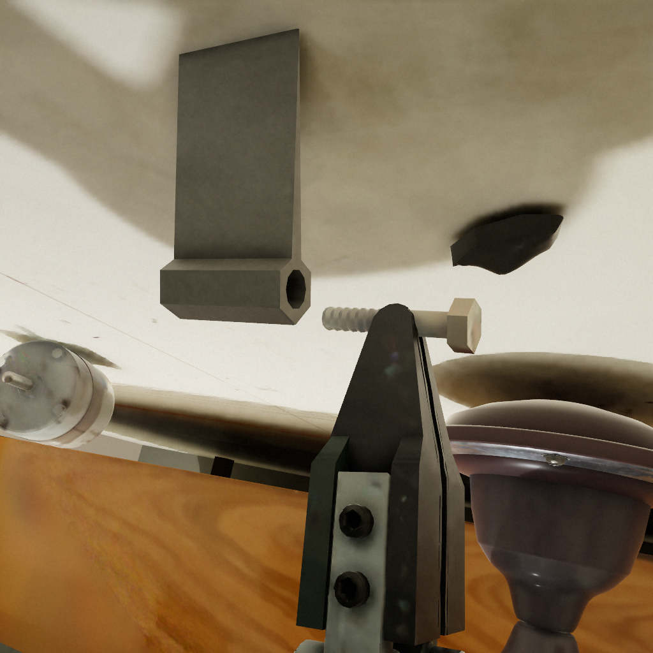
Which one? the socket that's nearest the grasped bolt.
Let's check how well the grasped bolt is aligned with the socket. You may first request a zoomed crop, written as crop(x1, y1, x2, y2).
crop(250, 220, 470, 440)
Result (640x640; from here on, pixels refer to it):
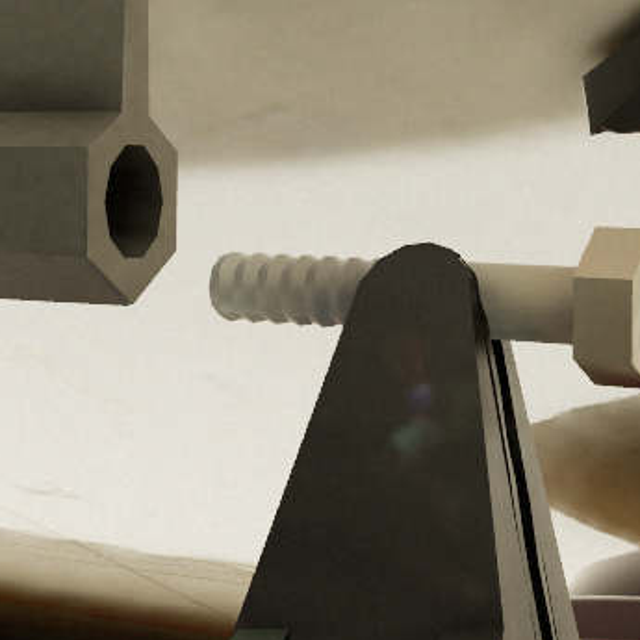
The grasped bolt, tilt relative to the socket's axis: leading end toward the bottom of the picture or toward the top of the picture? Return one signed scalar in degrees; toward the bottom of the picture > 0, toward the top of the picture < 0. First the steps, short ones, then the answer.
Leading end at (224, 285)
30 mm back along its center line: (603, 306)
If it were straight, that would be at (610, 303)
The difference has a component of 3.0 px toward the bottom of the picture
At about 14.55 px/mm, that's 3.0 / 14.55 = 0.2 mm
Its rear end leans asin(0.2 / 30) = 0° that way
Final answer: 0
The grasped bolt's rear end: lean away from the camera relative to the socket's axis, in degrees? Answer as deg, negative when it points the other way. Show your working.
If it were straight, the grasped bolt would be seen about 63° from end-on
It's seen about 60° from end-on
Its rear end leans 63 - 60 = 3° nearer to the camera, so its leading end points further from the camera
Final answer: -3
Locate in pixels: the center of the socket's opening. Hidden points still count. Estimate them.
(134, 201)
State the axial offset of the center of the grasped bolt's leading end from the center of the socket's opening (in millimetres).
8.3 mm
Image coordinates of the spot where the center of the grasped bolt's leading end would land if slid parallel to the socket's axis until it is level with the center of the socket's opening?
(132, 281)
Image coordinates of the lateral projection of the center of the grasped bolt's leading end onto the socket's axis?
(227, 203)
